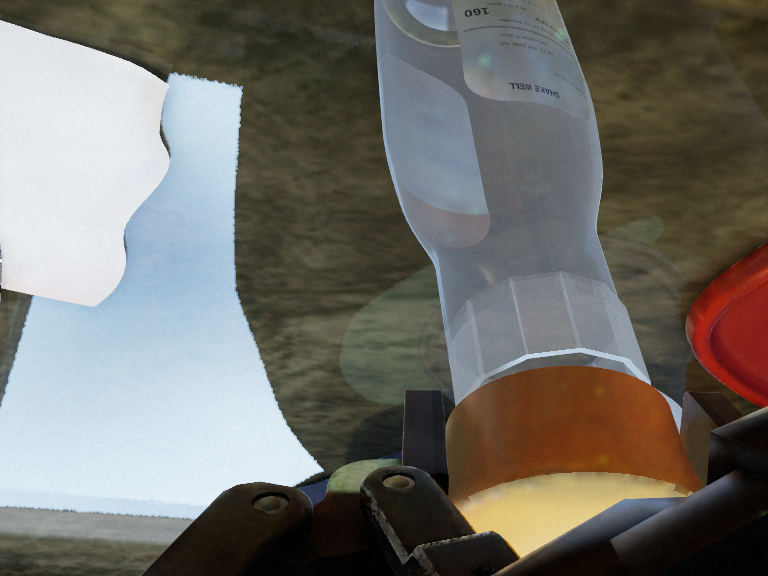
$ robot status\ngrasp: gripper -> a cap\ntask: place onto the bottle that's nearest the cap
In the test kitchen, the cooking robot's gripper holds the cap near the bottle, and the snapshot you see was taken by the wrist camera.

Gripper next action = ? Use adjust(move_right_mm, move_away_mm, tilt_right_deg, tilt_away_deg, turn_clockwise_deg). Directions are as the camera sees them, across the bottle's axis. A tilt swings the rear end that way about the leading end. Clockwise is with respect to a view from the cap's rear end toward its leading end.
adjust(0.2, 1.7, 5, 0, 0)
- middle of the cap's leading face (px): [557, 429]
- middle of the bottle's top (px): [553, 408]
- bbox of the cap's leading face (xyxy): [446, 365, 672, 482]
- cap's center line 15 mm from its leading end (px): [565, 498]
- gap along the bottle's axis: 6.3 mm
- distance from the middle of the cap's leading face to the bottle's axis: 1.7 mm
